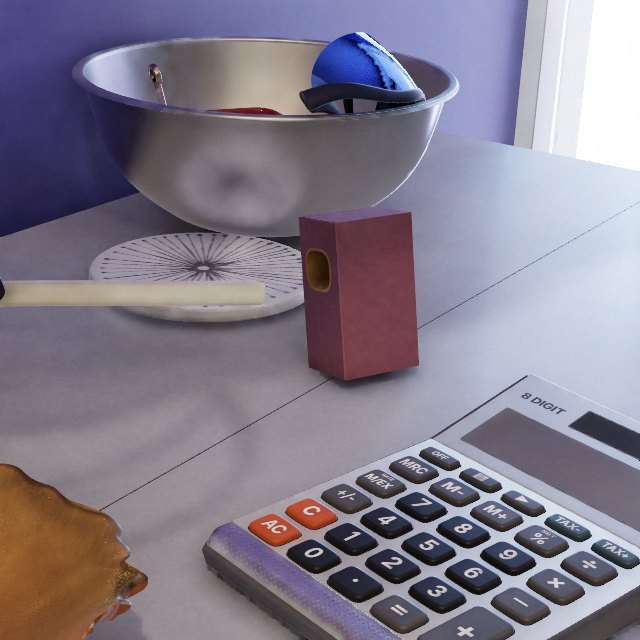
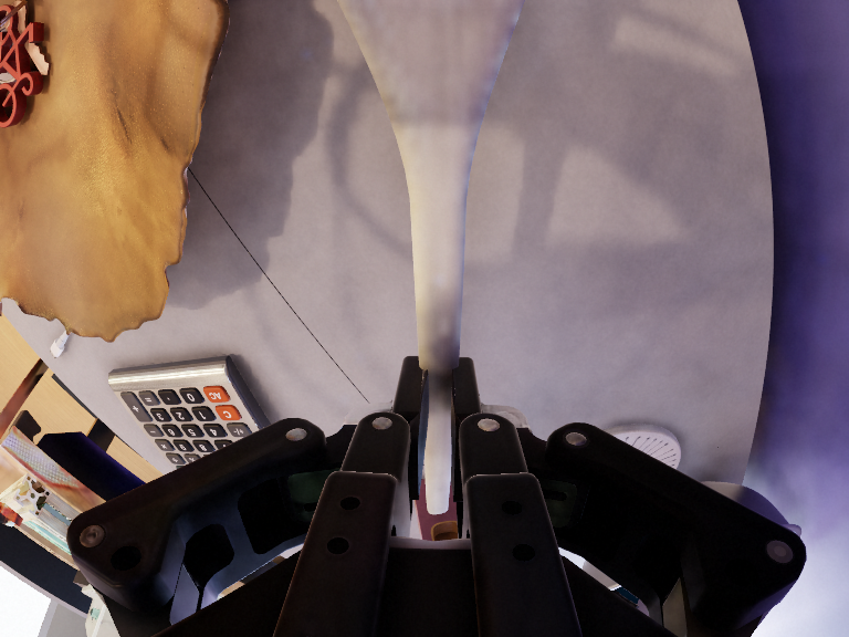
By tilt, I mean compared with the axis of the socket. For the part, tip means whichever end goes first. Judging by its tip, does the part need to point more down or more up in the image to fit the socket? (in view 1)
up

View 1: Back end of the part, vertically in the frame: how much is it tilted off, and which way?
7°, up

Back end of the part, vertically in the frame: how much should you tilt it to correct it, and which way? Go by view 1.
7°, down

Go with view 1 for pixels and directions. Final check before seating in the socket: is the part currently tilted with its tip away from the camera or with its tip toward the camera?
It is tilted with its tip 2° away from the camera.

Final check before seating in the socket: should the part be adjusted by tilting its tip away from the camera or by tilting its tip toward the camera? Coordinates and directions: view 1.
It should be adjusted by tilting its tip 2° toward the camera.

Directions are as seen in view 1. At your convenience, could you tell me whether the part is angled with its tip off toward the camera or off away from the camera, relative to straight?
Away

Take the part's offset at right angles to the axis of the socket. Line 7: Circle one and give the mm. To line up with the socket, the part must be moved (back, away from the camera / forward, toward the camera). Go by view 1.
Back, away from the camera, 4.1 mm

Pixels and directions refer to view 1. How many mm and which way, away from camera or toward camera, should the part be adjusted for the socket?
4.1 mm away from the camera.

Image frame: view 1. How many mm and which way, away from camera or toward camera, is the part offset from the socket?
4.1 mm toward the camera.

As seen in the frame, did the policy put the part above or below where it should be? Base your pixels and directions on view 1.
Below

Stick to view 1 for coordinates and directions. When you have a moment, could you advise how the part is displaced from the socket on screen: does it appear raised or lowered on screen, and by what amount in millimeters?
Lowered, 4.9 mm

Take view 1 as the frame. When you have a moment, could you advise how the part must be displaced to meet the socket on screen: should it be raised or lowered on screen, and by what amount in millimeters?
Raised, 4.9 mm
